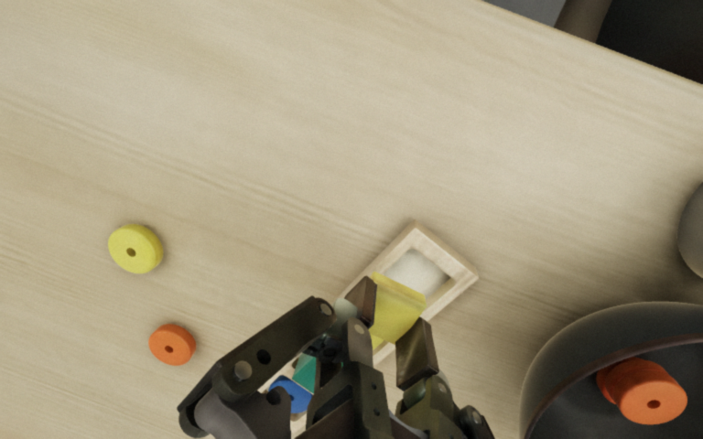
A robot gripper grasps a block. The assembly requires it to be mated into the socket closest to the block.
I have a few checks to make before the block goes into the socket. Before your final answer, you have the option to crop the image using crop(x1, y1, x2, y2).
crop(320, 140, 520, 340)
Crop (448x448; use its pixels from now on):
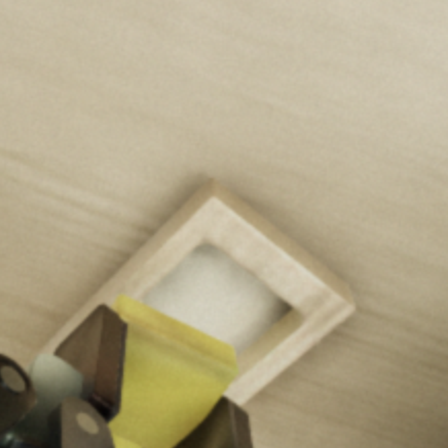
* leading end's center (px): [147, 365]
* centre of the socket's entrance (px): [210, 322]
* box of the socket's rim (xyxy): [115, 237, 309, 399]
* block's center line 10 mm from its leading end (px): [147, 389]
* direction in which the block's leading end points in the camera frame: [0.08, -0.38, 0.92]
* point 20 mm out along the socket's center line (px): [212, 363]
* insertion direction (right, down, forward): [0.13, -0.39, 0.91]
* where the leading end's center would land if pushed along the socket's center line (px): [152, 297]
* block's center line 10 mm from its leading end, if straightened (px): [145, 390]

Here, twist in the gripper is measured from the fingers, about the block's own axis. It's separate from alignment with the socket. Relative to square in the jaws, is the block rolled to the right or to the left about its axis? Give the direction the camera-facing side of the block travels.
left

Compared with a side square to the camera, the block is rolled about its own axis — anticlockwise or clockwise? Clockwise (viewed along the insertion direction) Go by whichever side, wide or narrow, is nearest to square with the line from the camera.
clockwise

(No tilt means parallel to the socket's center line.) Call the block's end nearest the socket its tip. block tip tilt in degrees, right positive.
-3

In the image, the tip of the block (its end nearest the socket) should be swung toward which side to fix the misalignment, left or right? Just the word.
right

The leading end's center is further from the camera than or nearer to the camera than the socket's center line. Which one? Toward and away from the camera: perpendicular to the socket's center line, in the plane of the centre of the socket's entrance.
nearer

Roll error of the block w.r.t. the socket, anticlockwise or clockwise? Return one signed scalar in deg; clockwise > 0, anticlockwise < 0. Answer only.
-12
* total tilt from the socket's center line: 3°
